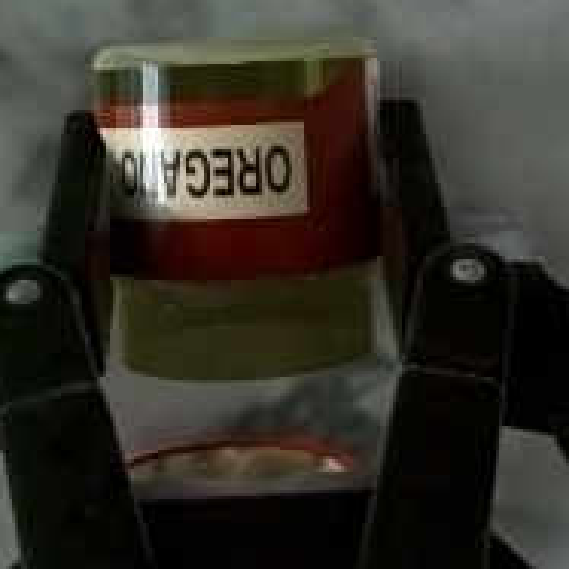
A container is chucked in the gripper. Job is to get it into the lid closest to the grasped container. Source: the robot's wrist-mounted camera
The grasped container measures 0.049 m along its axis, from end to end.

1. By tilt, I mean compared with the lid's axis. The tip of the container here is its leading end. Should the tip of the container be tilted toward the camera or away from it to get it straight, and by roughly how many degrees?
Toward the camera, 2°
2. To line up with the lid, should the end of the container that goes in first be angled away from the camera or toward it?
toward
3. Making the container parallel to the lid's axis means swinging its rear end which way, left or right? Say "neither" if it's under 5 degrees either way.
neither
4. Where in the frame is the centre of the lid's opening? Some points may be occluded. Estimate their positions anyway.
[227, 477]
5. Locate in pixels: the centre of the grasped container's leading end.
[249, 349]
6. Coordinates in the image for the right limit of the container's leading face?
[376, 340]
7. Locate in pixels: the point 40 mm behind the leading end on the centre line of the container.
[236, 95]
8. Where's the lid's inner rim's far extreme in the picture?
[227, 441]
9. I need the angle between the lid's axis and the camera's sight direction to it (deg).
73 degrees
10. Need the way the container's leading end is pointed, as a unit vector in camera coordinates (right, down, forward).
[0.05, 1.00, -0.01]
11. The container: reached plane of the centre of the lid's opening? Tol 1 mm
No
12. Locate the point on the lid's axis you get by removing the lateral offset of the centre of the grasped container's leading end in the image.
[222, 350]
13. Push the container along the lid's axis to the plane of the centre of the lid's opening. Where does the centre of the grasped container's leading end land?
[254, 475]
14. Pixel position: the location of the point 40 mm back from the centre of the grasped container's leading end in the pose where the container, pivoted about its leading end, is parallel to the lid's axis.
[240, 94]
